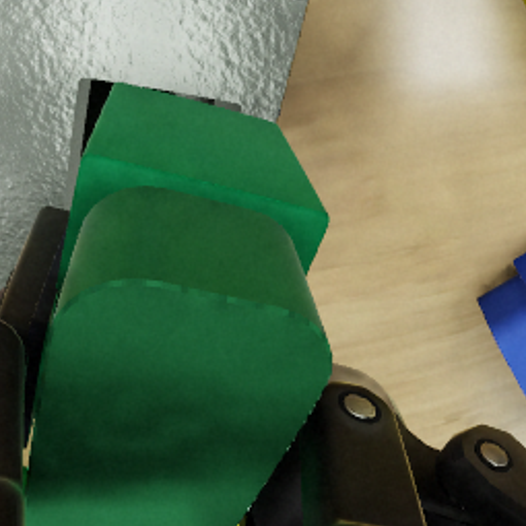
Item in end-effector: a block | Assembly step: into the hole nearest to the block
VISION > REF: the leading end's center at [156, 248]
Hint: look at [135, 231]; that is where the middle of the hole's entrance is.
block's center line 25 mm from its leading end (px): [151, 324]
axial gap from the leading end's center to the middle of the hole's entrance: 9.6 mm
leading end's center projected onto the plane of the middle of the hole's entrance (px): [155, 225]
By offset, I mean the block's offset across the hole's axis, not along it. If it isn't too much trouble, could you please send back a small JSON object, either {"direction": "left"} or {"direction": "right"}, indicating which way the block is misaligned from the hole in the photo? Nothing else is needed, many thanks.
{"direction": "right"}
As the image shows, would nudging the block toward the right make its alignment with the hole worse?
Yes
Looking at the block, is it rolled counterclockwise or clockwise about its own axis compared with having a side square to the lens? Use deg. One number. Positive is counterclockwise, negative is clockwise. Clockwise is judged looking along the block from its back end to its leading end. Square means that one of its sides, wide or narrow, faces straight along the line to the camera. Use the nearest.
-11
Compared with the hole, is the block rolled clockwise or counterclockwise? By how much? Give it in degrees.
4° clockwise
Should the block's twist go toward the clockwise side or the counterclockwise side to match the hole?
counterclockwise
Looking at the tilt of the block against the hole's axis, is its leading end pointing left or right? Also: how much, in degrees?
2° right
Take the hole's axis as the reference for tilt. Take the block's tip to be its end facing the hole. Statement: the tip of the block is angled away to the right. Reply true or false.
true
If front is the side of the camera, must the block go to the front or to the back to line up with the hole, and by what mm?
To the back, 1.6 mm.
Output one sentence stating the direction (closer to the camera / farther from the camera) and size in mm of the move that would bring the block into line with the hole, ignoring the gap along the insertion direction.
Move it 1.6 mm farther from the camera.
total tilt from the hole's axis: 2°
